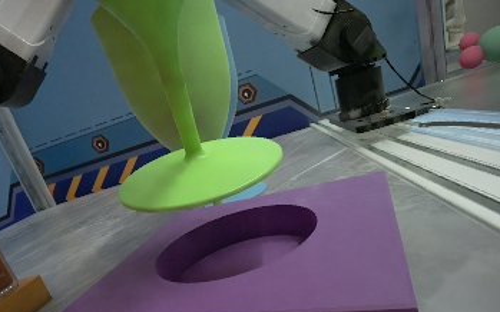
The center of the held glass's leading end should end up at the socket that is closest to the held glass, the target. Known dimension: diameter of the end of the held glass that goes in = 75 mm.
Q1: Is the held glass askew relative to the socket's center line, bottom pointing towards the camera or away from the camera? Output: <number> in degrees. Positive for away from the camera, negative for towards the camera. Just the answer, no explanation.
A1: +11
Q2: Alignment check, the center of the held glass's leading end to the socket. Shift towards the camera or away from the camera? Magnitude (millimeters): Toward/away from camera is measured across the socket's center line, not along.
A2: 8.3 mm towards
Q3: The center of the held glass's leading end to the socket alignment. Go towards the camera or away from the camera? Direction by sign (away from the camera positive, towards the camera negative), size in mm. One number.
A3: -8.3
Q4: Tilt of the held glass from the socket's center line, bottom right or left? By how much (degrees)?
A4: 2° left
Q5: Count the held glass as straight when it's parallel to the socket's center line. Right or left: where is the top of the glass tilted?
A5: right
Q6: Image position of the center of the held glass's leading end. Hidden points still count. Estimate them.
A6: [199, 171]
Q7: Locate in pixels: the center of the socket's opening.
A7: [233, 237]
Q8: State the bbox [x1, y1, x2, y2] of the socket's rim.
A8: [154, 204, 317, 283]
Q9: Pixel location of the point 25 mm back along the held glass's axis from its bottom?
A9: [183, 115]
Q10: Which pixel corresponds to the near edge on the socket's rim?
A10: [247, 272]
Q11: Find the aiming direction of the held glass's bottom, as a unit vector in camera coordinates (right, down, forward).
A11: [0.23, 0.84, 0.49]
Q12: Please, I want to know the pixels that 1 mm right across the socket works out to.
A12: 2.2
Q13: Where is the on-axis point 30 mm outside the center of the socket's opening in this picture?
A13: [213, 175]
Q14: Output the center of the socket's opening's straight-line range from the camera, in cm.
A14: 15.7 cm
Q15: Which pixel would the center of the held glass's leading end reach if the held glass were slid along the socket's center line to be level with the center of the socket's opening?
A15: [221, 234]
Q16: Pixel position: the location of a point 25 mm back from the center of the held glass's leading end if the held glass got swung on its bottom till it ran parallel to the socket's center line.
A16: [180, 115]
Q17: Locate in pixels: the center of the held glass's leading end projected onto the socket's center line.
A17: [211, 170]
